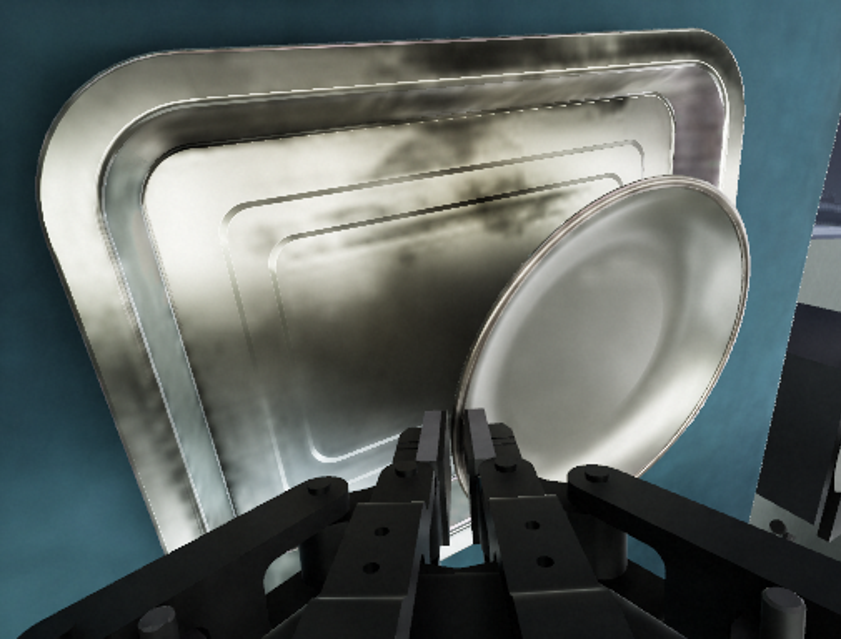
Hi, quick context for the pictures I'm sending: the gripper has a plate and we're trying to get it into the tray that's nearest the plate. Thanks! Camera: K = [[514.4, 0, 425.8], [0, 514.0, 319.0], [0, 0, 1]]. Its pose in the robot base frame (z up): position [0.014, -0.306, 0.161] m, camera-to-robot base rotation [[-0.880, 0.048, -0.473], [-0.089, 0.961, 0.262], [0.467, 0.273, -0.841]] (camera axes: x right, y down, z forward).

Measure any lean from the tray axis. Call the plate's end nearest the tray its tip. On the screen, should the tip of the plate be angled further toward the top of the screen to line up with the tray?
No
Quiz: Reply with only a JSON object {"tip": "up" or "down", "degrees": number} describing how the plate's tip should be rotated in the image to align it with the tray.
{"tip": "down", "degrees": 7}
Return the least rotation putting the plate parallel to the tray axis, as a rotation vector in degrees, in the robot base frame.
[8, 2, 0]
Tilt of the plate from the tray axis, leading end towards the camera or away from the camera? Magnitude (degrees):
towards, 5°
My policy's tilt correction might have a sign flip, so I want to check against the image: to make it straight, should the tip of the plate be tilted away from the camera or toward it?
The tip should be tilted away from the camera.
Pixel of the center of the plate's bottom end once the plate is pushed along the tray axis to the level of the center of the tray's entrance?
(567, 344)
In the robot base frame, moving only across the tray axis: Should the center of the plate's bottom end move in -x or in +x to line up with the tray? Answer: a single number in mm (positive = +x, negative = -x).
30
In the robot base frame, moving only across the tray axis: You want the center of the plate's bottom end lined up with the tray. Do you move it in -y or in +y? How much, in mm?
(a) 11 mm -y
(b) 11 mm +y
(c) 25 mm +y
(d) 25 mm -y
a
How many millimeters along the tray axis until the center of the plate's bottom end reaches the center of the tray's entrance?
12 mm
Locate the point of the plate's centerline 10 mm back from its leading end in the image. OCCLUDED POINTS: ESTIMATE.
(610, 367)
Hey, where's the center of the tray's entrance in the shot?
(510, 321)
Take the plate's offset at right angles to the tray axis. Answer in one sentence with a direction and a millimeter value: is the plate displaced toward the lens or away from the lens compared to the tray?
It is displaced 32 mm away from the lens.
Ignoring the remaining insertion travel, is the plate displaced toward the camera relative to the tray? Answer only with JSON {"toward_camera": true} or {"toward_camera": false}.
{"toward_camera": false}
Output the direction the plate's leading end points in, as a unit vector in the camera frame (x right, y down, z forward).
[-0.48, -0.41, 0.78]
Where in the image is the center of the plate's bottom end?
(589, 354)
